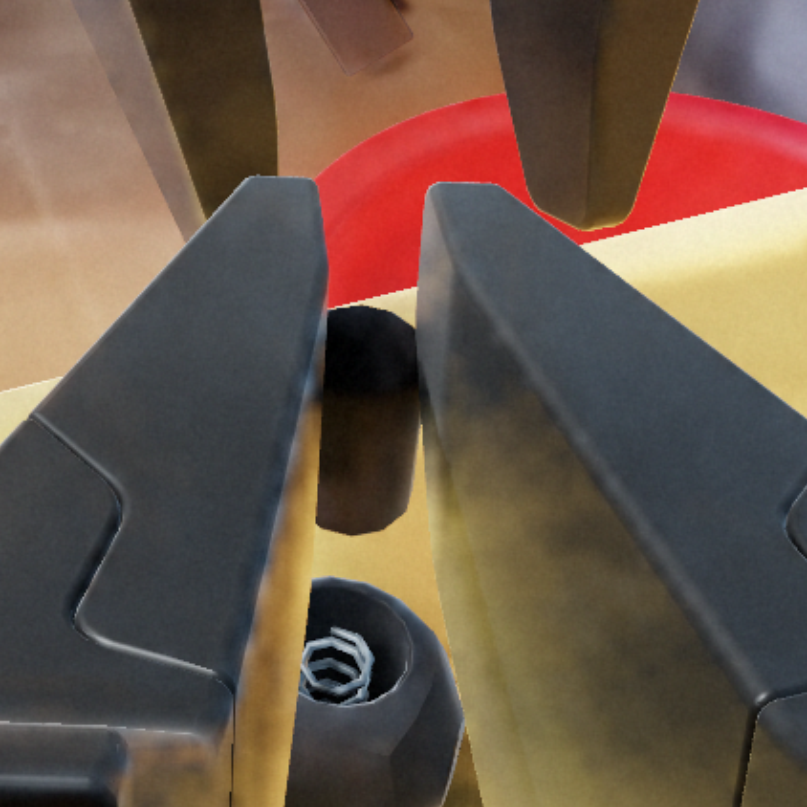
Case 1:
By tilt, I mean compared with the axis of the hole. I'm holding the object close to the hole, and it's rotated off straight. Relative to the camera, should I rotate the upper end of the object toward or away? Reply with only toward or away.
away
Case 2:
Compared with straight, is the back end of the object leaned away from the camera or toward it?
Toward the camera
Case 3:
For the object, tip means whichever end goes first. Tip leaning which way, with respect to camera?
Away from the camera.
